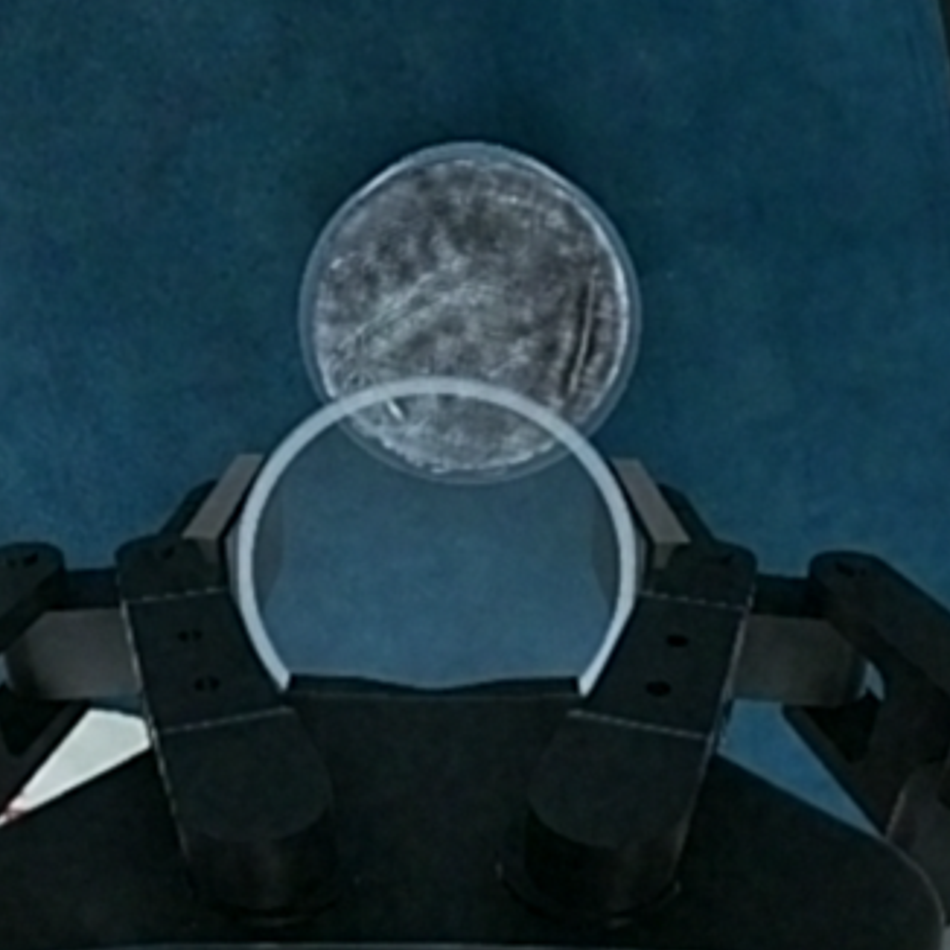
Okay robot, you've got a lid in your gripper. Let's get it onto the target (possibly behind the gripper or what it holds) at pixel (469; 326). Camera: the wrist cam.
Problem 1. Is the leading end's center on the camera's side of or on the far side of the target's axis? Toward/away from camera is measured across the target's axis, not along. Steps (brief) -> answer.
Leading end at (436, 566), target at (469, 326)
Gap along the axis ≈ 22.3 mm
Pushed straight on, it lands at (439, 504)
Its miss has a component of 179.4 px away from the camera
Scale that way ≈ 5.49 px/mm
Offset = 179.4 / 5.49 = 32.7 mm
=> far side

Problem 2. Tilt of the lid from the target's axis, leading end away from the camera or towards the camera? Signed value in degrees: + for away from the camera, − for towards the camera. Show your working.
If it were straight, the lid would be seen about 30° from end-on
It's seen about 15° from end-on
Its back end leans 30 - 15 = 15° towards the camera, so its leading end points away from the camera
=> 15

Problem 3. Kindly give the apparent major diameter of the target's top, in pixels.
346 px

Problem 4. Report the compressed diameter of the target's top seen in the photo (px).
333 px

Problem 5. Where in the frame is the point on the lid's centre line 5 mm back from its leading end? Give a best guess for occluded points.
(436, 574)

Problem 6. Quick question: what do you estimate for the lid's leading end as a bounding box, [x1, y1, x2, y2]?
[246, 375, 626, 736]

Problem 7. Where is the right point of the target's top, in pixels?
(642, 330)

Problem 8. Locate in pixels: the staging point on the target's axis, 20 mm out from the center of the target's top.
(471, 359)

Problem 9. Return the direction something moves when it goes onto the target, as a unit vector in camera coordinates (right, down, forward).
[-0.02, -0.19, 0.98]

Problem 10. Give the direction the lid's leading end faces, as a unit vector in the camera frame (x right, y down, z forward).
[-0.04, 0.06, 1.00]

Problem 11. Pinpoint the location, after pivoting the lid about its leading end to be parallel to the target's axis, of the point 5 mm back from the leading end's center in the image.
(435, 582)

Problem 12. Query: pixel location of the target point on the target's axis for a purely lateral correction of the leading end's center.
(471, 363)
